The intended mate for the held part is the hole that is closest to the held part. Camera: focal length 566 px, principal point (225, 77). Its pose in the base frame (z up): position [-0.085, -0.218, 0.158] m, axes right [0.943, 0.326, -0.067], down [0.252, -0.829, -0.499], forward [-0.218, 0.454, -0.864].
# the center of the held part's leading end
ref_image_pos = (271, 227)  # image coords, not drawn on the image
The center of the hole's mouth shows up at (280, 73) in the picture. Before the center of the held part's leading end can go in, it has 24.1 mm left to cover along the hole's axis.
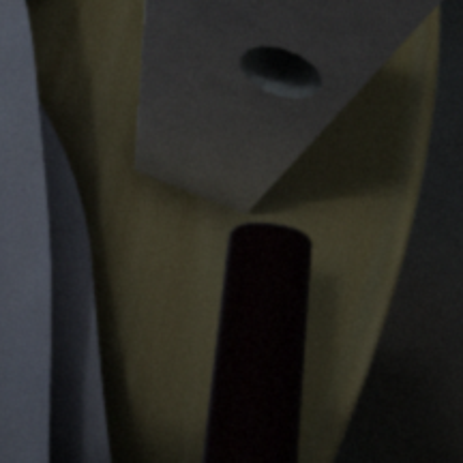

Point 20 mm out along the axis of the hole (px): (239, 193)

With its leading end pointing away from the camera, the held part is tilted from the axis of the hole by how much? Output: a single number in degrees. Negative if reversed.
-7.5

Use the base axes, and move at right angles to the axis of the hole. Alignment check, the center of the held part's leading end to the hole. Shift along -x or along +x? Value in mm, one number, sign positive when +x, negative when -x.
-5.8

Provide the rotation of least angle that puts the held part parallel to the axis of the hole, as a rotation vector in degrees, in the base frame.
[-9, 0, -11]
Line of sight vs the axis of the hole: 60.8 degrees

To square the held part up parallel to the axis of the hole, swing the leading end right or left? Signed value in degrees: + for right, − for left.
12.1

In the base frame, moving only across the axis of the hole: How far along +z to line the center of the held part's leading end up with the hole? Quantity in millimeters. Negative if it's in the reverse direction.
-3.8

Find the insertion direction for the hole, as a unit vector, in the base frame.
[0.00, 1.00, 0.00]
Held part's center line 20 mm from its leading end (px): (255, 405)

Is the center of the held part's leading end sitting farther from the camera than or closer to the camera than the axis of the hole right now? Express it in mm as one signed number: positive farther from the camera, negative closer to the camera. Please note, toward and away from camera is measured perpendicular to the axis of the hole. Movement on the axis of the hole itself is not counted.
-4.4

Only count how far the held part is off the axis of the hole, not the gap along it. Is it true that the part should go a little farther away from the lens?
Yes
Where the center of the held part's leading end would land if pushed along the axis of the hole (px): (319, 70)
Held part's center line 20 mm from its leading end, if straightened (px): (219, 397)
